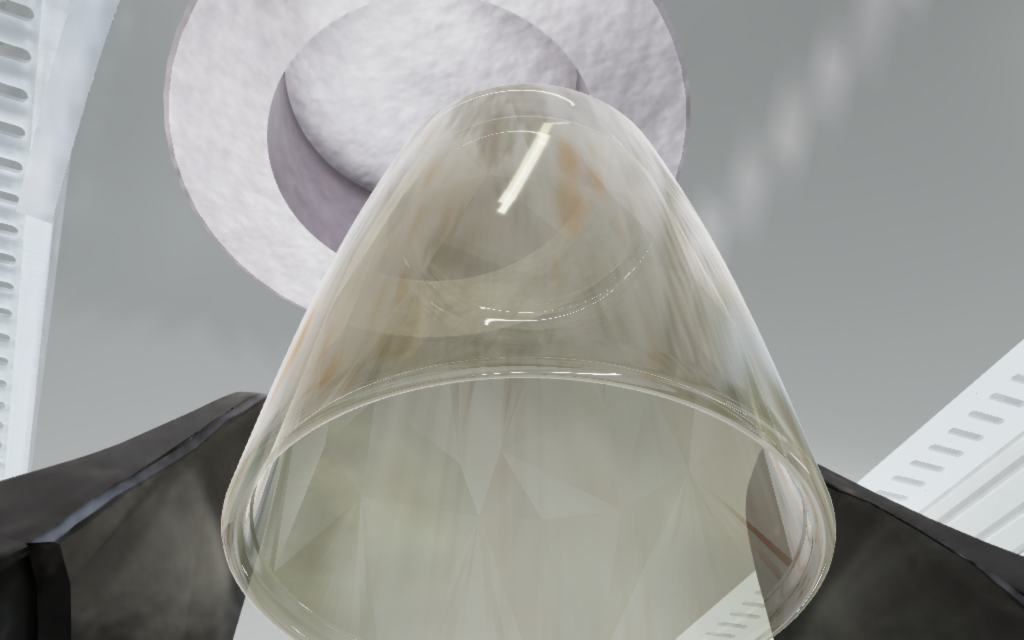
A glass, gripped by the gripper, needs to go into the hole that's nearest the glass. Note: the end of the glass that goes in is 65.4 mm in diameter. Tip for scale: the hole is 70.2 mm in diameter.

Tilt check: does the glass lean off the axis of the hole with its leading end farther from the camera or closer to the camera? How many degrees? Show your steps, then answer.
Leading end at (527, 211)
50 mm back along its center line: (527, 403)
If it were straight, that would be at (559, 406)
The difference has a component of 4.7 px closer to the camera
At about 4.35 px/mm, that's 4.7 / 4.35 = 1.1 mm
Its rear end leans asin(1.1 / 50) = 1° that way, so its leading end points farther from the camera
Answer: farther, 1°
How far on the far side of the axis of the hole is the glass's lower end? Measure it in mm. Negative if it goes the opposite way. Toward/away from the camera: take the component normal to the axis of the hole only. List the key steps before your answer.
Leading end at (527, 211), hole at (435, 156)
Gap along the axis ≈ 23.6 mm
Pushed straight in, it lands at (516, 146)
Its miss has a component of 2.5 px closer to the camera
Scale that way ≈ 4.03 px/mm
Offset = 2.5 / 4.03 = 0.6 mm
Answer: -0.6
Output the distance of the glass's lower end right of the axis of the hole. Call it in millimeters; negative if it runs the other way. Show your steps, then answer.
Leading end at (527, 211), hole at (435, 156)
Gap along the axis ≈ 23.6 mm
Pushed straight in, it lands at (516, 146)
Its miss has a component of 81.3 px right
Scale that way ≈ 4.65 px/mm
Offset = 81.3 / 4.65 = 17.5 mm
Answer: 17.5
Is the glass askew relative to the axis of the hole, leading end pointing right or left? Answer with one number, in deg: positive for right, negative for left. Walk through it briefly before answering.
Leading end at (527, 211)
50 mm back along its center line: (527, 403)
If it were straight, that would be at (559, 406)
The difference has a component of 31.7 px left
At about 6.64 px/mm, that's 31.7 / 6.64 = 4.8 mm
Its rear end leans asin(4.8 / 50) = 6° that way, so its leading end points right
Answer: 6
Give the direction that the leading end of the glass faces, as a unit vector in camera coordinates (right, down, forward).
[0.01, -0.67, 0.74]
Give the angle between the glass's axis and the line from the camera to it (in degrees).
35°
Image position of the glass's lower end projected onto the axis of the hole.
(437, 222)
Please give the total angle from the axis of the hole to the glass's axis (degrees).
6°
